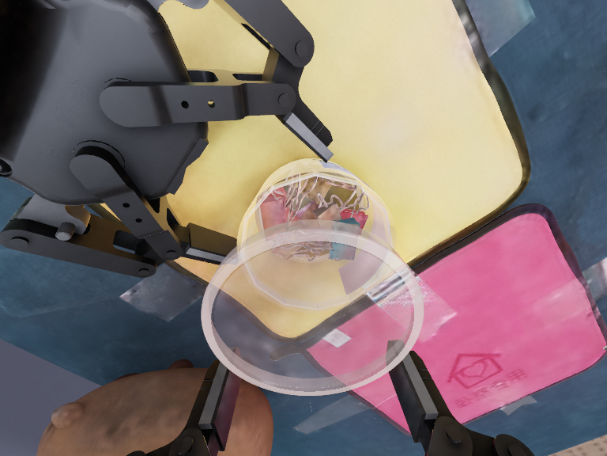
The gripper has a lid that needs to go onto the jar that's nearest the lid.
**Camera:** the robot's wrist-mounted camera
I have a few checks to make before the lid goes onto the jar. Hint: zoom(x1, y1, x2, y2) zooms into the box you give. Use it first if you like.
zoom(140, 110, 480, 450)
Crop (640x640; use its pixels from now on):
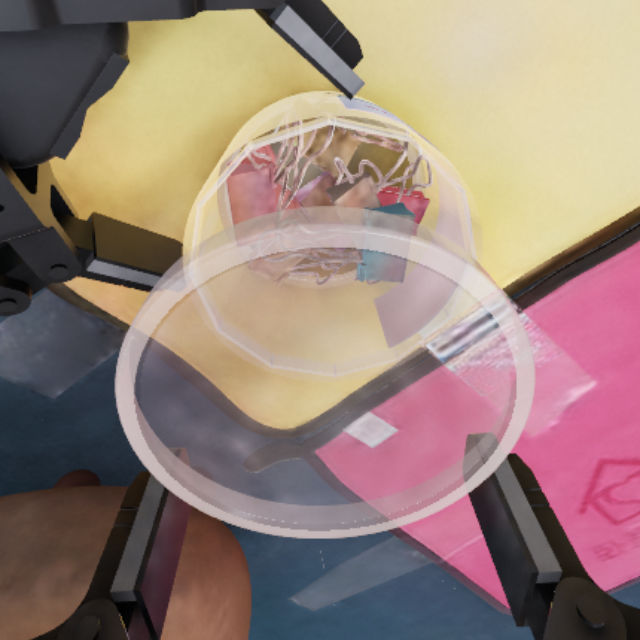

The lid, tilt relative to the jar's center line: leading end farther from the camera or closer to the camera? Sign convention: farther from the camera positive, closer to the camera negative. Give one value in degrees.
-0.2

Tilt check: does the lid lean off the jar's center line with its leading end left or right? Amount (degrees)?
1.1 degrees right

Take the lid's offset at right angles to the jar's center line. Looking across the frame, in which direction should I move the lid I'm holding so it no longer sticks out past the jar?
To the right.

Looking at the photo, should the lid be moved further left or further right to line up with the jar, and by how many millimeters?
Further right, 6.9 mm

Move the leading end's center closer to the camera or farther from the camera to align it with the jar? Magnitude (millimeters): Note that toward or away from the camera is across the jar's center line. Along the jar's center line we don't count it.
15.3 mm closer

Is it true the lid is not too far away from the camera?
No

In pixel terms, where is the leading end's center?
(323, 383)

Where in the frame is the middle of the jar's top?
(333, 266)

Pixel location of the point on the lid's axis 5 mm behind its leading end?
(324, 399)

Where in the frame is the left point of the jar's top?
(193, 283)

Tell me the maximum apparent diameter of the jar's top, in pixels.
286

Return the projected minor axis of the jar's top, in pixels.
251

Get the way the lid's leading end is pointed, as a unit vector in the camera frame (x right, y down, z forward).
[-0.01, -0.41, 0.91]

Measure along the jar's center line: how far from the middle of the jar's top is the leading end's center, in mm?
33.1 mm

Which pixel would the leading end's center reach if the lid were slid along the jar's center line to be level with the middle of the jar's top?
(317, 308)

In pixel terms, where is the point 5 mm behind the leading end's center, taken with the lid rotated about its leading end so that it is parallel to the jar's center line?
(325, 398)
